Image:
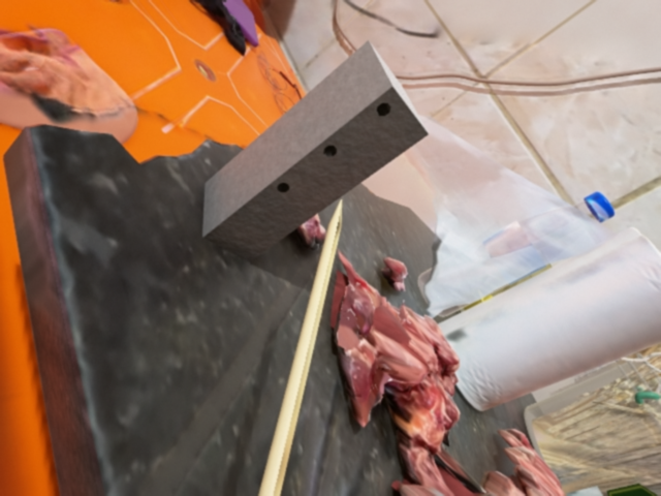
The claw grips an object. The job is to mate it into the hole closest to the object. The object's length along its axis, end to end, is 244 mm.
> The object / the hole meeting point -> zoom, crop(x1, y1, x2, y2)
crop(280, 120, 410, 250)
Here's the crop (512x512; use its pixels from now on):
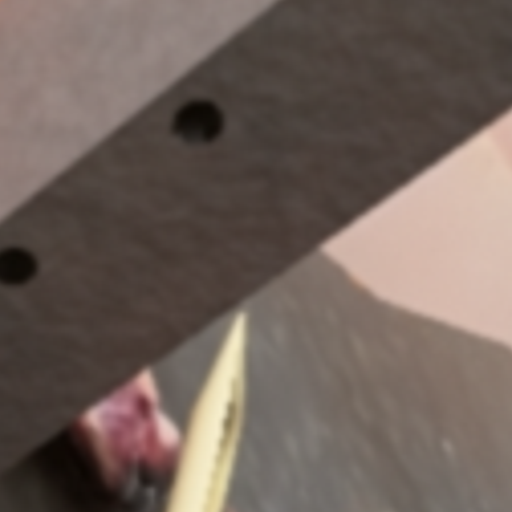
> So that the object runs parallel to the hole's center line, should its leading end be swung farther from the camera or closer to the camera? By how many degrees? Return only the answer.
closer, 8°
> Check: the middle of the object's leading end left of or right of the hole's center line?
left
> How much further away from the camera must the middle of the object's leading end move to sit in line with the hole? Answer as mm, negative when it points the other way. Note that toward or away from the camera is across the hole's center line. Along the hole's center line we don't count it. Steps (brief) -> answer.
Leading end at (242, 315), hole at (198, 123)
Gap along the axis ≈ 28.9 mm
Pushed straight in, it lands at (195, 144)
Its miss has a component of 19.6 px farther from the camera
Scale that way ≈ 7.21 px/mm
Offset = 19.6 / 7.21 = 2.7 mm
=> -2.7
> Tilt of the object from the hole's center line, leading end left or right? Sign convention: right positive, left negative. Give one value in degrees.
18
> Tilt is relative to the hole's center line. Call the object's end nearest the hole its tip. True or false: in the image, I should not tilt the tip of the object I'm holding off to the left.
False
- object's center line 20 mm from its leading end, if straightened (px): (280, 458)
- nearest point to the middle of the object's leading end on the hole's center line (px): (245, 294)
